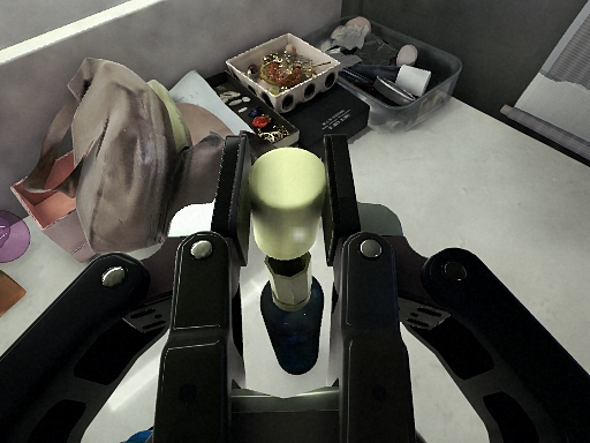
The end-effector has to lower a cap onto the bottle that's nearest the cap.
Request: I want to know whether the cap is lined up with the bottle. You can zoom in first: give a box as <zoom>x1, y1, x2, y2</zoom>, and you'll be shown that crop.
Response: <zoom>190, 120, 380, 310</zoom>
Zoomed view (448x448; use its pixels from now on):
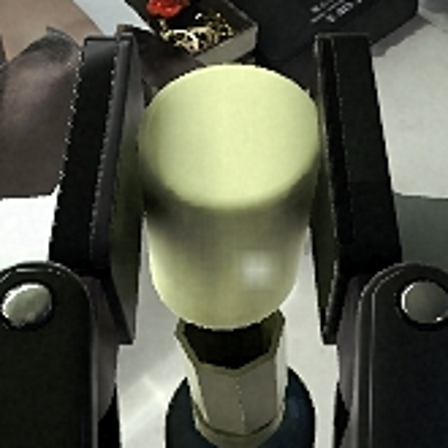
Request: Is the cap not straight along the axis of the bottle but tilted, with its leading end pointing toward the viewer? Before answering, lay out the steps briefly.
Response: If it were straight, the cap would be seen about 32° from end-on
It's seen about 30° from end-on
Its upper end leans 32 - 30 = 2° toward the viewer, so its leading end points away from the viewer
=> no
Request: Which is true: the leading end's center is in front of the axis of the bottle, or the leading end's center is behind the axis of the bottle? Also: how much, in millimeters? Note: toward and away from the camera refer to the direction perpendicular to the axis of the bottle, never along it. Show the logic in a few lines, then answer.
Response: Leading end at (225, 264), bottle at (230, 326)
Gap along the axis ≈ 17.8 mm
Pushed straight on, it lands at (232, 314)
Its miss has a component of 11.9 px away from the viewer
Scale that way ≈ 4.77 px/mm
Offset = 11.9 / 4.77 = 2.5 mm
=> behind, 2.5 mm
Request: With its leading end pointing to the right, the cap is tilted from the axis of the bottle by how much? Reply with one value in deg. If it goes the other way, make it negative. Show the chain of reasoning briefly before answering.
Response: Leading end at (225, 264)
30 mm back along its center line: (225, 155)
If it were straight, that would be at (209, 149)
The difference has a component of 15.1 px to the right
At about 7.4 px/mm, that's 15.1 / 7.4 = 2.0 mm
Its upper end leans asin(2.0 / 30) = 4° that way, so its leading end points to the left
=> -4
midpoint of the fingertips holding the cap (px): (228, 84)
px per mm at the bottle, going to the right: 5.4
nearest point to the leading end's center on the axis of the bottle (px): (223, 277)
